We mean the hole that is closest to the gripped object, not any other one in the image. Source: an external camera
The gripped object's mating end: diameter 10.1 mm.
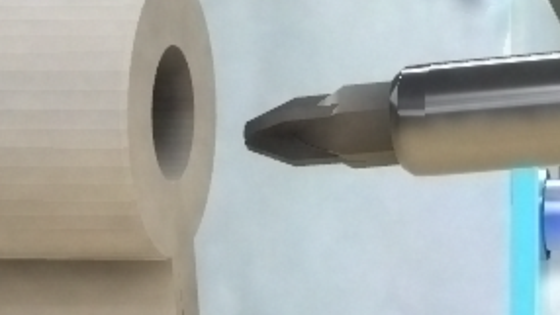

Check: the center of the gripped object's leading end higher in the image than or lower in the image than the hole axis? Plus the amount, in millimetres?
lower, 2.0 mm
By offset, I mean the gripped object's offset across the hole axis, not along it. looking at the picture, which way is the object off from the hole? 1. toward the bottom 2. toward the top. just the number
1
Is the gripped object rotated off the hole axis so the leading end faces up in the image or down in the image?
down
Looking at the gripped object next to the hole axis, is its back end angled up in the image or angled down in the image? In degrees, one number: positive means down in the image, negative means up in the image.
-5
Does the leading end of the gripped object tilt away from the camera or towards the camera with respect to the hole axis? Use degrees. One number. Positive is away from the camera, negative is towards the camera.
-1
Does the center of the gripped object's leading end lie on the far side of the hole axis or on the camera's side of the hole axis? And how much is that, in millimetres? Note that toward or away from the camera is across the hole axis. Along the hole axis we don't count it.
0.0 mm
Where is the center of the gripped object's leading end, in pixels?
(247, 136)
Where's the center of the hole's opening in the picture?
(173, 113)
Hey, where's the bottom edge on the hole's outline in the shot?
(173, 182)
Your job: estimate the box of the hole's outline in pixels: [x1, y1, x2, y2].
[151, 44, 194, 182]
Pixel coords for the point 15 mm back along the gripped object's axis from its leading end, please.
(409, 122)
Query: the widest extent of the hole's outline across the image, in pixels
138 px
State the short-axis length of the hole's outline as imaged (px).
43 px
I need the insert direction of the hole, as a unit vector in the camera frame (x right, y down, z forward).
[-0.96, 0.00, 0.27]
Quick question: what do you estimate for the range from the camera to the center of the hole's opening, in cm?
40.7 cm
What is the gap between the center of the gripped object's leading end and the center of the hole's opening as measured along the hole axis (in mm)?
7.0 mm
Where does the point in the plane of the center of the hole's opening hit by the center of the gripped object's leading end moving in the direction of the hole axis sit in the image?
(173, 136)
